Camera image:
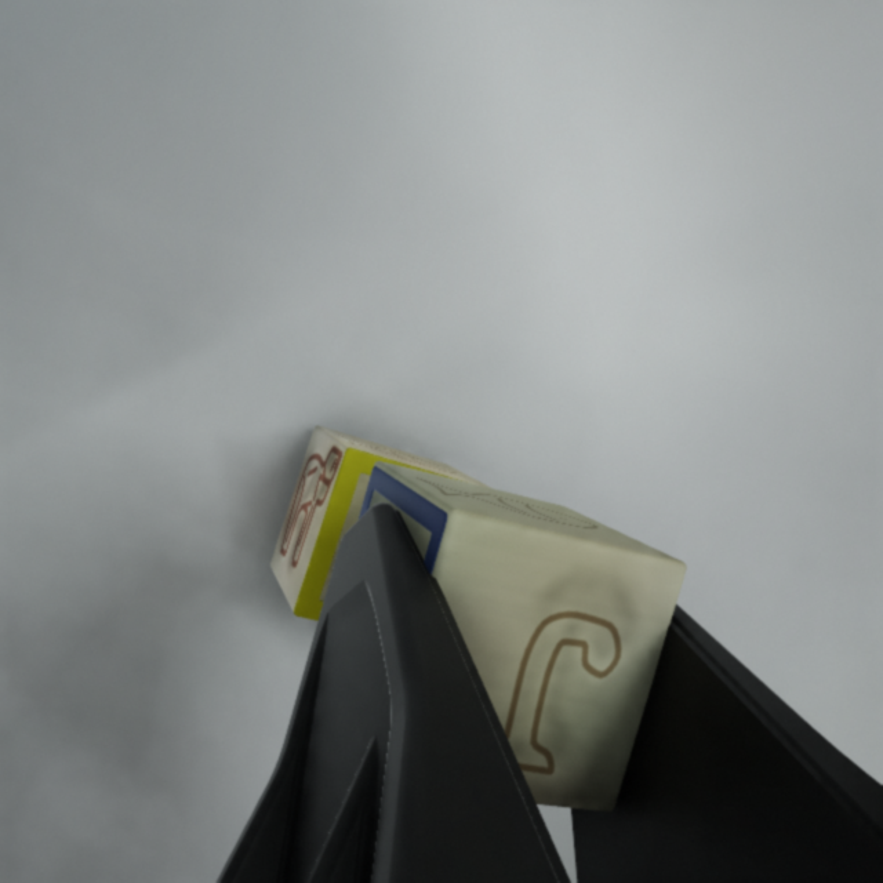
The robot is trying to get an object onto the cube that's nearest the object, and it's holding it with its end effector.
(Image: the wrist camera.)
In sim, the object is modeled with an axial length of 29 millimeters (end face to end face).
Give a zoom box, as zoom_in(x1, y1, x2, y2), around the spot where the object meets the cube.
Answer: zoom_in(100, 280, 610, 790)
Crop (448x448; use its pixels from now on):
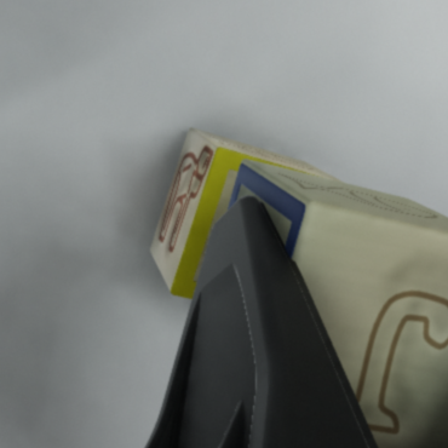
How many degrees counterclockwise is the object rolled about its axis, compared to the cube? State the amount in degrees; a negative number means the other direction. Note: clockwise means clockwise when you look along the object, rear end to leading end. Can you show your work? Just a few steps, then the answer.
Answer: Across its leading end, its midline runs from (277, 359) to (329, 178)
Matched to the cube, that would run from (273, 358) to (332, 179)
So it's rolled about 2° counterclockwise
Answer: 2
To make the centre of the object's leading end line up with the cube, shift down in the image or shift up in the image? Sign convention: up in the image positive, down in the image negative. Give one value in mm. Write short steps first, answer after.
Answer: Leading end at (303, 269), cube at (265, 239)
Gap along the axis ≈ 31.6 mm
Pushed straight on, it lands at (250, 220)
Its miss has a component of 20.9 px up in the image
Scale that way ≈ 5.08 px/mm
Offset = 20.9 / 5.08 = 4.1 mm
Answer: -4.1
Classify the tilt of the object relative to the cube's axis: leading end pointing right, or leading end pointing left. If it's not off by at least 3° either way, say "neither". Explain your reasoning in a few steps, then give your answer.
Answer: Leading end at (303, 269)
20 mm back along its center line: (355, 315)
If it were straight, that would be at (352, 316)
The difference has a component of 2.3 px right
At about 7.25 px/mm, that's 2.3 / 7.25 = 0.3 mm
Its rear end leans asin(0.3 / 20) = 1° that way, so its leading end points left
Answer: neither
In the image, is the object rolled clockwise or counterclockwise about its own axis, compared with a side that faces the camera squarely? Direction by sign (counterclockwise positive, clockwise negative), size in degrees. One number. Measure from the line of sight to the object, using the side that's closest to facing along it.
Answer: 28
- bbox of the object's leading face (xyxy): [187, 156, 410, 371]
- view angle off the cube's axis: 22°
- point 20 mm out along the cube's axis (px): (298, 270)
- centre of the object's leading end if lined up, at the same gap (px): (321, 293)
